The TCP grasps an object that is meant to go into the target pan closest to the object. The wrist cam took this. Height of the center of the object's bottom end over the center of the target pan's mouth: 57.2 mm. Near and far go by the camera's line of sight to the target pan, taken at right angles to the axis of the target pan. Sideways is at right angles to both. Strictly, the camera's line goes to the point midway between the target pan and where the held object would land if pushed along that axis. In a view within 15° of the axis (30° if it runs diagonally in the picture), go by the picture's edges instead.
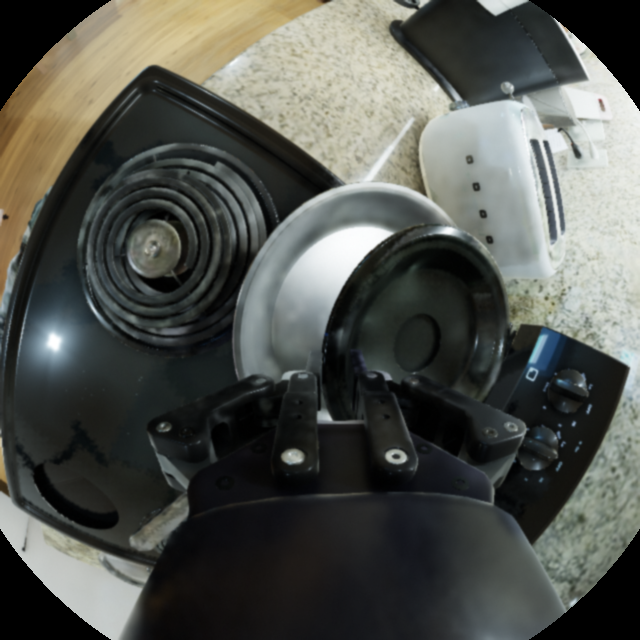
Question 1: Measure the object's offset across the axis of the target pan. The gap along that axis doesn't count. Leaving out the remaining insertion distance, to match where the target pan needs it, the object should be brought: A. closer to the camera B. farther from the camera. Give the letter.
B
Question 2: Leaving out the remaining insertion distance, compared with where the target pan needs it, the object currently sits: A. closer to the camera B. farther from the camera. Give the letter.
A
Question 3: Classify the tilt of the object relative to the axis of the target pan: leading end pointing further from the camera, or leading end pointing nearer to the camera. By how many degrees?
6° further
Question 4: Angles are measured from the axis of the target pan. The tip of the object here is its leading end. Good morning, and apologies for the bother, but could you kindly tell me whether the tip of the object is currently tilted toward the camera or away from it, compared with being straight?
Away
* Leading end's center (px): [415, 342]
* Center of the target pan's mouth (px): [388, 335]
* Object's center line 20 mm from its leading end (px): [429, 349]
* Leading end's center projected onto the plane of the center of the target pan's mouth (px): [378, 325]
